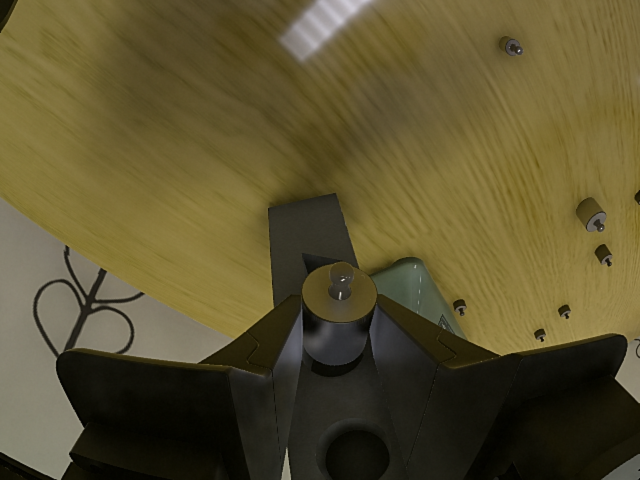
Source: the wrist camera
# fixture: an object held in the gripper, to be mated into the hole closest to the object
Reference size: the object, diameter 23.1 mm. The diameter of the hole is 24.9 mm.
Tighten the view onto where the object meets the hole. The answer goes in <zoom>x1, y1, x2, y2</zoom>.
<zoom>250, 220, 440, 410</zoom>
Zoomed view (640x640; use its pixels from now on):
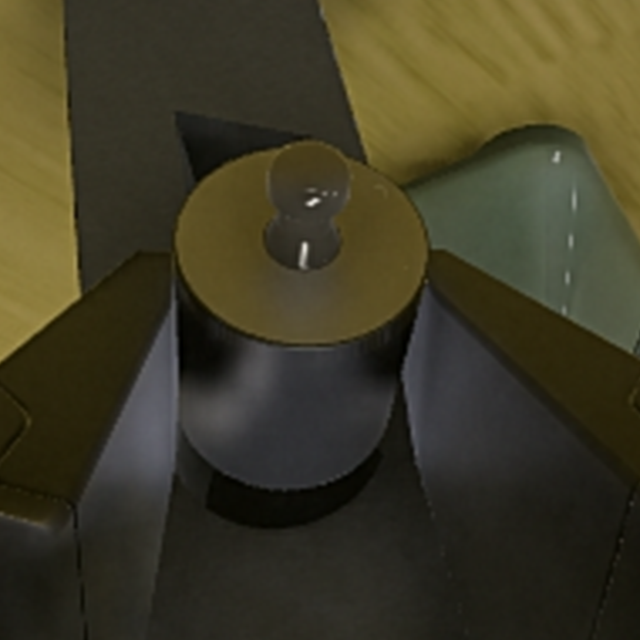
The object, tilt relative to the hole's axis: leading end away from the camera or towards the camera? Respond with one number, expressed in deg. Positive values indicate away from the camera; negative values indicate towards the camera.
-1
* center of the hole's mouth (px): (278, 427)
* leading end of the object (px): (283, 395)
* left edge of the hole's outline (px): (172, 456)
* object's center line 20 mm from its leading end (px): (296, 285)
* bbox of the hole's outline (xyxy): [170, 334, 388, 529]
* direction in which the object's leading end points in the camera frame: [-0.03, 0.74, 0.67]
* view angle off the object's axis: 31°
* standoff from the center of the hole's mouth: 7.7 mm
